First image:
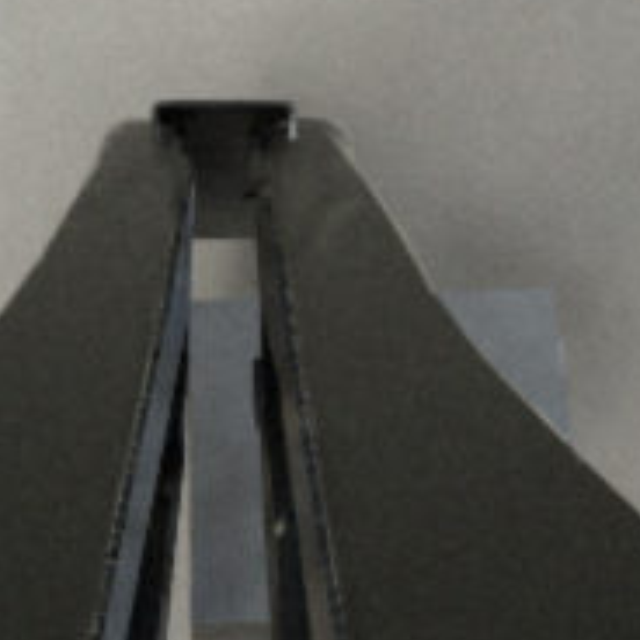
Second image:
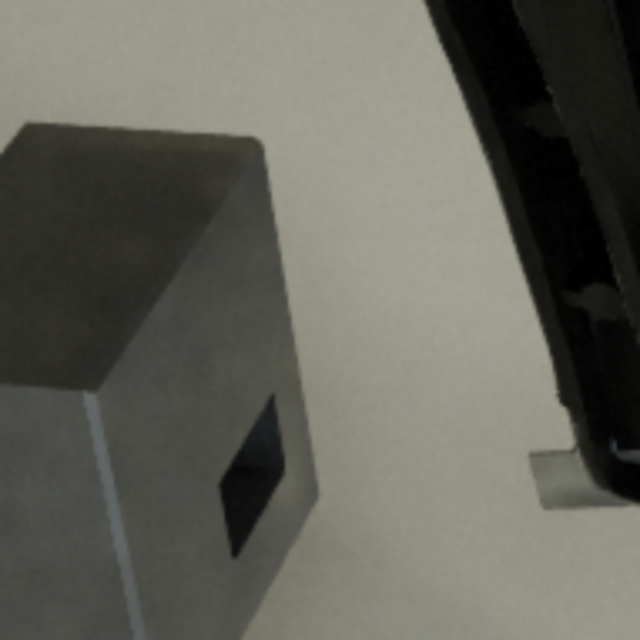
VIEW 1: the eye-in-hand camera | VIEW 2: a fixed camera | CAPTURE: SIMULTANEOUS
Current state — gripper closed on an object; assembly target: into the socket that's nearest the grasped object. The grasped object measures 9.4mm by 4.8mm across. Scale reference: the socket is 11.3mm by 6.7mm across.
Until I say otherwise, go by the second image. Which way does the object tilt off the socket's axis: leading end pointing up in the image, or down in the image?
down
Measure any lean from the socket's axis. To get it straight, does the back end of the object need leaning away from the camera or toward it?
Away from the camera
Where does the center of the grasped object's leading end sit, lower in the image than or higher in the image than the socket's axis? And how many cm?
0.37 cm higher
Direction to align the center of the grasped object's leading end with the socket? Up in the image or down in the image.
down
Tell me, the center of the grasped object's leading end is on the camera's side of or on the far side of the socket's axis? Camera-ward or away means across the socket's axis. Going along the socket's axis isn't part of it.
far side
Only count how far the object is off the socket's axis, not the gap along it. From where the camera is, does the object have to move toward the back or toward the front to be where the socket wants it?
front
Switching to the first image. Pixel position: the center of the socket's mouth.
x=319, y=390
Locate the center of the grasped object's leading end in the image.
x=229, y=263
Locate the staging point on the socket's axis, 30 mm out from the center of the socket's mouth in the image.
x=323, y=186
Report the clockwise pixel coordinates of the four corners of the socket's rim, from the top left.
x=250, y=357, x=385, y=353, x=390, y=424, x=252, y=428
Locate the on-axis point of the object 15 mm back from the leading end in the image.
x=225, y=174
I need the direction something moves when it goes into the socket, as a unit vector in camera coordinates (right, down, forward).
[0.04, 0.51, 0.86]
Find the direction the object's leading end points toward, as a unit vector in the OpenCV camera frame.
[0.02, 0.38, 0.92]
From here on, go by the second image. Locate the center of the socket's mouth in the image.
x=253, y=476
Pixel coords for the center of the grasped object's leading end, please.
x=553, y=447
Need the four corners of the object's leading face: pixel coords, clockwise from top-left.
x=564, y=383, x=579, y=440, x=543, y=513, x=527, y=455
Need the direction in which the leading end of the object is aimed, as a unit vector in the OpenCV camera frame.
[-0.97, 0.03, 0.25]
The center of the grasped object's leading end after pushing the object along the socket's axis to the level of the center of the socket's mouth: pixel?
x=286, y=426
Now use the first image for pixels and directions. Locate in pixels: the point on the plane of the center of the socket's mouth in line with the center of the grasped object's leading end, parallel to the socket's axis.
x=236, y=388
